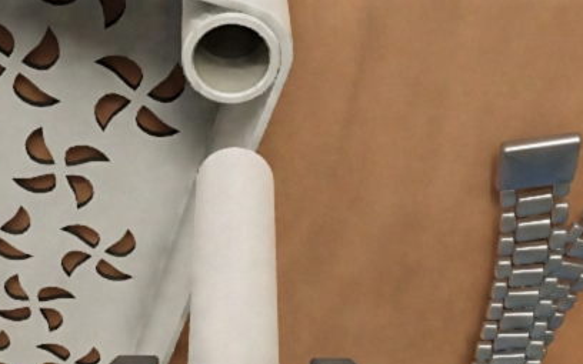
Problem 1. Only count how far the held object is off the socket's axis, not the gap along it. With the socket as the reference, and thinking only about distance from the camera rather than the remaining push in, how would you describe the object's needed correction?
Closer to the camera

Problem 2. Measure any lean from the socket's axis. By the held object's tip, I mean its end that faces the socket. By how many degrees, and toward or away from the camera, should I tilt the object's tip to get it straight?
9 degrees, toward the camera.
